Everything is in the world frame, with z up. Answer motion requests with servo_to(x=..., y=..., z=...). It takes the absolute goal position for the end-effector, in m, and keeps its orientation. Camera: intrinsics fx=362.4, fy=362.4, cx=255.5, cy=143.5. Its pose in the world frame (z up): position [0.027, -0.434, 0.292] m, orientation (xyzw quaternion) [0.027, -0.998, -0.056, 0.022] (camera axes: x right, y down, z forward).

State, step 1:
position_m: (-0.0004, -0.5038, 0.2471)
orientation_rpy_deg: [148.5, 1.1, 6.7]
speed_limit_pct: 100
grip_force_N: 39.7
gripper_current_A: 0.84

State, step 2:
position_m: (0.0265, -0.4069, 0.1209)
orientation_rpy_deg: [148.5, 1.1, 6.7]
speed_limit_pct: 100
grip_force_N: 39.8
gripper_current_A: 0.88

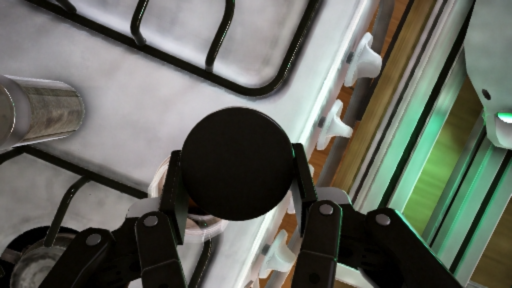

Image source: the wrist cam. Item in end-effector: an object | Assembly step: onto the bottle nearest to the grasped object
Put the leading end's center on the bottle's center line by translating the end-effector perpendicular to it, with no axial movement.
servo_to(x=0.0481, y=-0.3837, z=0.1209)

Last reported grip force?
39.8 N

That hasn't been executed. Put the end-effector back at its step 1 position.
servo_to(x=-0.0004, y=-0.5038, z=0.2471)
